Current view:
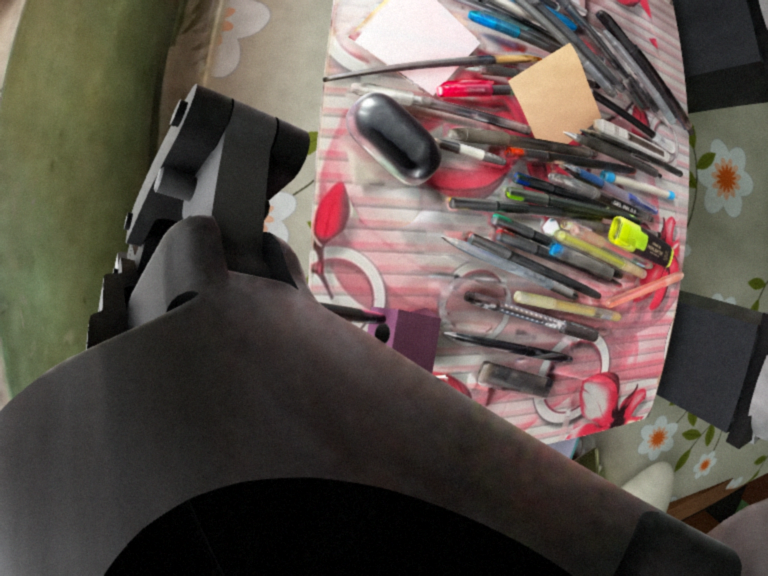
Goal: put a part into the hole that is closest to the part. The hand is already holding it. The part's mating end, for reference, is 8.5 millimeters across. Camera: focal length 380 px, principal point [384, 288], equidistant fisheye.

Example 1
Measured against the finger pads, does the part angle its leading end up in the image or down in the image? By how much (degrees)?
0°
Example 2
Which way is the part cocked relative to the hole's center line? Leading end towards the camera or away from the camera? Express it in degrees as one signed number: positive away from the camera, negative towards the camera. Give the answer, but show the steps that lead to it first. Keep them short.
If it were straight, the part would be seen about 46° from end-on
It's seen about 42° from end-on
Its tail end leans 46 - 42 = 4° towards the camera, so its leading end points away from the camera
Answer: 4
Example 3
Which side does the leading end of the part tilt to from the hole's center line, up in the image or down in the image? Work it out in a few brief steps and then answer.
Leading end at [383, 319]
30 mm back along its center line: [349, 314]
If it were straight, that would be at [347, 312]
The difference has a component of 2.0 px down in the image
At about 1.7 px/mm, that's 2.0 / 1.7 = 1.2 mm
Its tail end leans asin(1.2 / 30) = 2° that way, so its leading end points up in the image
Answer: Up
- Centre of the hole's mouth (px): [382, 334]
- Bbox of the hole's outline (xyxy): [375, 323, 389, 344]
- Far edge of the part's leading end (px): [379, 318]
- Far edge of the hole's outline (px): [375, 332]
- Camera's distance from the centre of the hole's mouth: 24.4 cm
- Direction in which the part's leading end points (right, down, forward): [0.67, 0.15, 0.73]
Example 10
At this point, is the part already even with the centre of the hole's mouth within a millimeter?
Yes
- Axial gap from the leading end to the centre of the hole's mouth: 0.5 mm
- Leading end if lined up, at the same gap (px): [381, 333]
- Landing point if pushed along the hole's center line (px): [383, 319]
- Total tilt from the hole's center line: 5°
